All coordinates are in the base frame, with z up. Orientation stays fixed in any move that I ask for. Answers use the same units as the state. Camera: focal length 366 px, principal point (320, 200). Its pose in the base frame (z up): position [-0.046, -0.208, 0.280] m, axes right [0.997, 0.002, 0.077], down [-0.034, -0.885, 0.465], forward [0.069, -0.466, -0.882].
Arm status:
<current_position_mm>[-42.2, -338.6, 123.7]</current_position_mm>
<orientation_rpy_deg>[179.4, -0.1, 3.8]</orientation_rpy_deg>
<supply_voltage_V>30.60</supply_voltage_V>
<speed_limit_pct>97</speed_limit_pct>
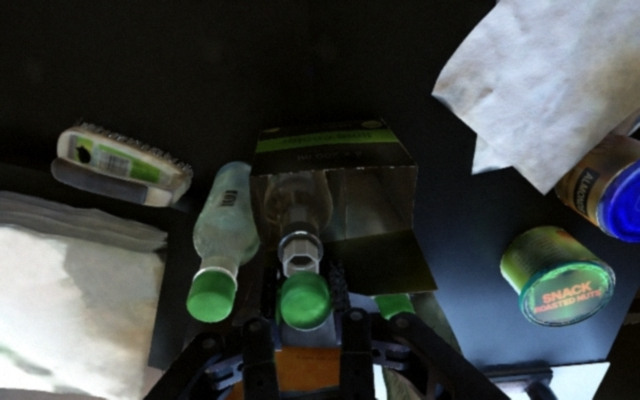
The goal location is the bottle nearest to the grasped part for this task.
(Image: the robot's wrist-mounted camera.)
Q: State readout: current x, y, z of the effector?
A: [-42.2, -338.6, 123.7]
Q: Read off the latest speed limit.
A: 97%
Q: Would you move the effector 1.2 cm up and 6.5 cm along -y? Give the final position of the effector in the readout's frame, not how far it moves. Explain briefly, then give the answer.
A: Now at [-42.2, -338.6, 123.7]
Move by [0.0, -65.0, 12.0]
x: -42.2 + 0.0 = -42.2
y: -338.6 - 65.0 = -403.6
z: 123.7 + 12.0 = 135.7
So: [-42.2, -403.6, 135.7]
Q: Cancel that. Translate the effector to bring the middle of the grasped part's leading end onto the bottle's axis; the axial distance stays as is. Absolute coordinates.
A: [-44.0, -329.5, 123.7]
